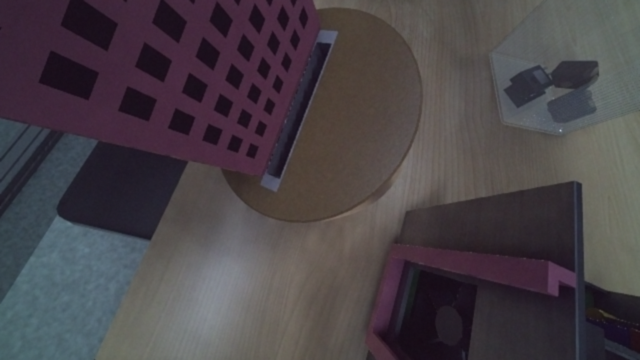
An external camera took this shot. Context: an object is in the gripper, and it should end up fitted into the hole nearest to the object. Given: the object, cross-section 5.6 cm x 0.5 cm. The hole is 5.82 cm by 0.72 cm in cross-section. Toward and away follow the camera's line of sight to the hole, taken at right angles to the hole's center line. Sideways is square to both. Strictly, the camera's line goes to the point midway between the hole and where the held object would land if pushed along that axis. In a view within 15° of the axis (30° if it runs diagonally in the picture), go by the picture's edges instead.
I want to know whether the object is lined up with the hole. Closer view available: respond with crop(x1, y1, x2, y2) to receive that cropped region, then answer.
crop(110, 0, 390, 280)
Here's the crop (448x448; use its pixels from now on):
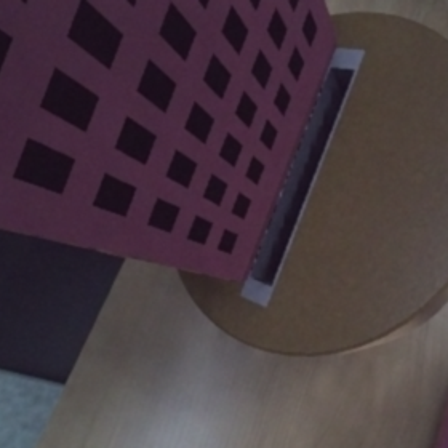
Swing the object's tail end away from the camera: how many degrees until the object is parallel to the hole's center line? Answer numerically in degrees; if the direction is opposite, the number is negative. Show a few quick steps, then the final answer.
Leading end at (285, 162)
30 mm back along its center line: (177, 45)
If it were straight, that would be at (173, 45)
The difference has a component of 3.0 px nearer to the camera
At about 5.05 px/mm, that's 3.0 / 5.05 = 0.6 mm
Its tail end leans asin(0.6 / 30) = 1° that way, so its leading end points further from the camera
=> 1
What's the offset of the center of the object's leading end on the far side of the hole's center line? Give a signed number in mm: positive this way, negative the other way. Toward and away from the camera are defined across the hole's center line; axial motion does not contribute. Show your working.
Leading end at (285, 162), hole at (301, 175)
Gap along the axis ≈ 10.3 mm
Pushed straight in, it lands at (305, 183)
Its miss has a component of 8.5 px nearer to the camera
Scale that way ≈ 3.34 px/mm
Offset = 8.5 / 3.34 = 2.5 mm
=> -2.5
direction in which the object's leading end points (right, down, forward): [0.31, 0.12, 0.94]
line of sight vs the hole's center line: 37 degrees
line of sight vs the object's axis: 39 degrees
